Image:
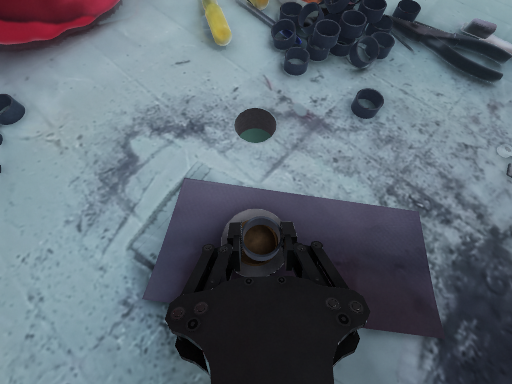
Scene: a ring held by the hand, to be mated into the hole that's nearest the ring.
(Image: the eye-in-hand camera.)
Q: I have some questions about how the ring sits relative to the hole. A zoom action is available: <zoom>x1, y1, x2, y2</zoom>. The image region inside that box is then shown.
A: <zoom>220, 190, 320, 290</zoom>
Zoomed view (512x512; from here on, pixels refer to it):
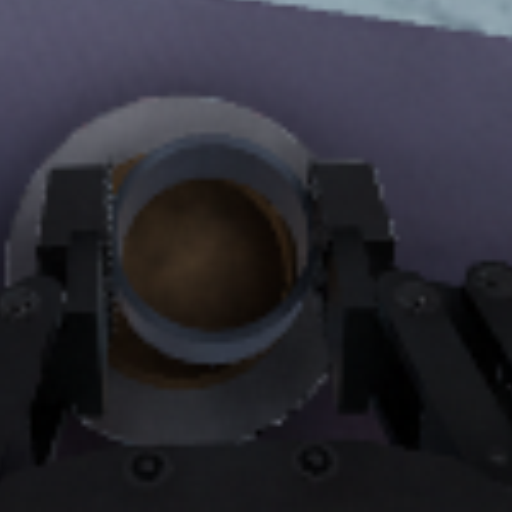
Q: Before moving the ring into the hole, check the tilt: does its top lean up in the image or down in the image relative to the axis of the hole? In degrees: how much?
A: Up, 6 degrees
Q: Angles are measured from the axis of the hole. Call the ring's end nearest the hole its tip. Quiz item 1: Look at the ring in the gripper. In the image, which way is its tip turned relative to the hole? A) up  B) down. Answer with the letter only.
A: B
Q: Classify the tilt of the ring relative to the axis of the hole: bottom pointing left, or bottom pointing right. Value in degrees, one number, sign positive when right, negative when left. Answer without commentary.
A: 0
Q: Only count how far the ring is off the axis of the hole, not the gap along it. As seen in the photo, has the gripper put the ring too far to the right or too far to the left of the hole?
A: It has put it too far to the right.
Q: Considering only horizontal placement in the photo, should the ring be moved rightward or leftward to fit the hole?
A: It should be moved leftward.
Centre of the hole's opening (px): (181, 264)
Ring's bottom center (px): (209, 262)
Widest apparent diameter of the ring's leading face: 200 px
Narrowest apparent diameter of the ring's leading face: 195 px
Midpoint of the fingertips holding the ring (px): (210, 194)
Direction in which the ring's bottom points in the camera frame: [-0.01, 0.46, 0.89]
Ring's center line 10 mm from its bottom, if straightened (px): (211, 250)
